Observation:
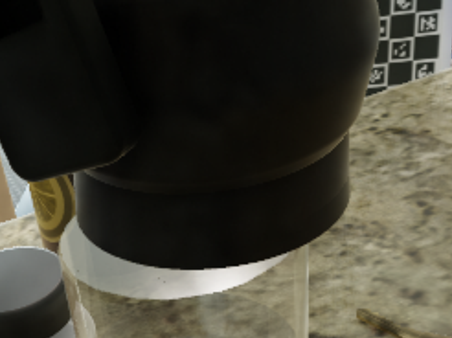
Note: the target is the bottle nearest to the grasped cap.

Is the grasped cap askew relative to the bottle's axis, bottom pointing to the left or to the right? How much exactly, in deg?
2 degrees left
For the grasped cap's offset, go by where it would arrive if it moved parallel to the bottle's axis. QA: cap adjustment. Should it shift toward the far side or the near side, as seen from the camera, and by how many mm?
Near side, 5.3 mm
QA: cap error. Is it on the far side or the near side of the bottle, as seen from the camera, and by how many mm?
Far side, 5.3 mm
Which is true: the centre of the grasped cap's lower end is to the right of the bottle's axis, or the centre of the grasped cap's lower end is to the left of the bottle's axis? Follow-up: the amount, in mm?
5.7 mm right
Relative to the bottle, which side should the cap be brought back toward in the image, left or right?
Left
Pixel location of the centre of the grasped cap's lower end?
[207, 196]
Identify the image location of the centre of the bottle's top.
[177, 227]
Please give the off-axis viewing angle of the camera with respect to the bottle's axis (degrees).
58
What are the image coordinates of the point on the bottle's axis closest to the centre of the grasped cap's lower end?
[176, 216]
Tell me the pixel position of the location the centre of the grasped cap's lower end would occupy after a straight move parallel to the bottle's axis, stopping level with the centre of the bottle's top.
[208, 207]
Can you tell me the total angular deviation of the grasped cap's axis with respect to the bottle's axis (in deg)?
2
